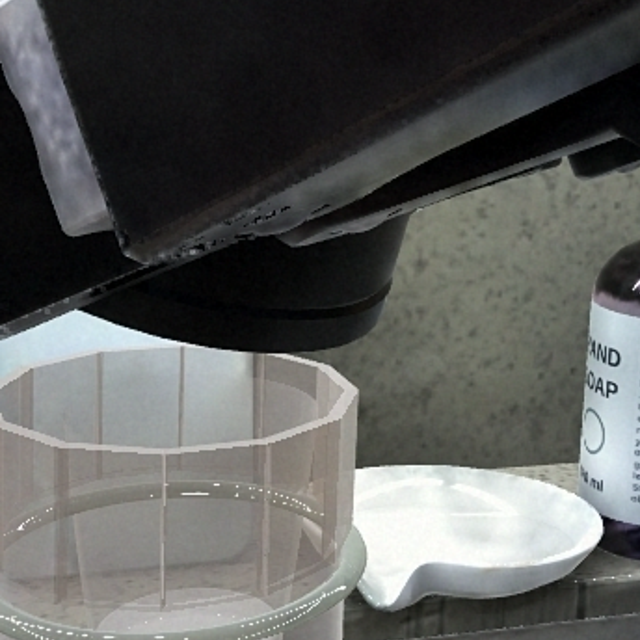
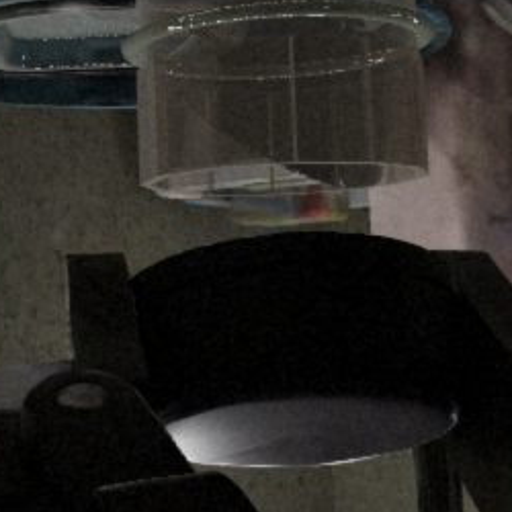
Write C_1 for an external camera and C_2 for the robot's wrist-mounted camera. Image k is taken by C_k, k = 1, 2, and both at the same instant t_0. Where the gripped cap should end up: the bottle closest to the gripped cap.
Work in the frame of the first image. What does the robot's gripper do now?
Tilt the gripped cap's rear end 15° left and 11° farther from the camera, pivoting on its leading end. Move the gripped cap 0.6 mm closer to the camera. Then slide it straight on.
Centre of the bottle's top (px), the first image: (174, 391)
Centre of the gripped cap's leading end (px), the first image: (179, 250)
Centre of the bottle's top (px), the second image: (283, 180)
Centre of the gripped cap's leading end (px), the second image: (283, 294)
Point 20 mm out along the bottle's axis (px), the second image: (289, 341)
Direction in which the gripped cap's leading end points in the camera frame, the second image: [-0.02, -0.91, 0.41]
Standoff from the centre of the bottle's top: 14.1 mm
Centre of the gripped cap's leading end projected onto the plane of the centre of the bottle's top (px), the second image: (278, 180)
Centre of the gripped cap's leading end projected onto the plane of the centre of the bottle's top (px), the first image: (176, 389)
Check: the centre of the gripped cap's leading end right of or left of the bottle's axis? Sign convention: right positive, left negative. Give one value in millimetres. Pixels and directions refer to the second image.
-0.6
